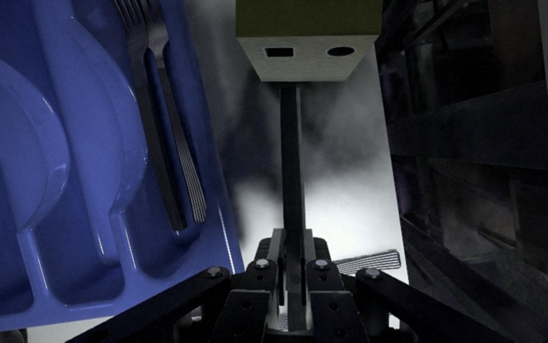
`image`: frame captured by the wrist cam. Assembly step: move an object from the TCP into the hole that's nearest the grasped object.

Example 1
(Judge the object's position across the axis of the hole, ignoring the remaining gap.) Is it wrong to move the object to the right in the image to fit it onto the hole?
Yes
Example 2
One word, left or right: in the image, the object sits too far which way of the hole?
right
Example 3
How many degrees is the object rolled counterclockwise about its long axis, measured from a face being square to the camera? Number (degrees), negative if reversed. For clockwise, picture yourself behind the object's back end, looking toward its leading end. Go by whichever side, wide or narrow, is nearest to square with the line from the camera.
16
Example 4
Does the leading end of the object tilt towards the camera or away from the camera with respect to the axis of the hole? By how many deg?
2° towards
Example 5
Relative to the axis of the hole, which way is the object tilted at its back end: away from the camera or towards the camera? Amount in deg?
2° away
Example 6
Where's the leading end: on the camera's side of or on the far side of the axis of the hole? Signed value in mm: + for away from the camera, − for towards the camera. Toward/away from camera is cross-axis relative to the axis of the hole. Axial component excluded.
0
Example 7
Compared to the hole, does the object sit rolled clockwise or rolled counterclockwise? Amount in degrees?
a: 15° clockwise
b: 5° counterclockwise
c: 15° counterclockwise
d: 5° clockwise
c
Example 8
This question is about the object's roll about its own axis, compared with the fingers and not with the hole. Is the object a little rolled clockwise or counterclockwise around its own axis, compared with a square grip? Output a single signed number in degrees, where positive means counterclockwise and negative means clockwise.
15
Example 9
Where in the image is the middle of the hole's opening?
(279,52)
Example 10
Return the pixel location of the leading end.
(289,88)
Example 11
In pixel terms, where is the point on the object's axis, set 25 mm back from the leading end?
(291,137)
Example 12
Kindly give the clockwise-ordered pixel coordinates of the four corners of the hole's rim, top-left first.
(264,47), (293,47), (293,56), (267,57)
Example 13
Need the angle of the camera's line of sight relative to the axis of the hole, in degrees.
71
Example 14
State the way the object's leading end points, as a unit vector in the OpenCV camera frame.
[-0.05, -0.99, -0.14]
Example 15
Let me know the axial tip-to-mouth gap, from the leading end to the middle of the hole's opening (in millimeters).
18
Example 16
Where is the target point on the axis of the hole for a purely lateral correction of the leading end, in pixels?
(278,88)
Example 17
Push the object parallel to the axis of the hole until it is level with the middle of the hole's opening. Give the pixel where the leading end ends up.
(290,52)
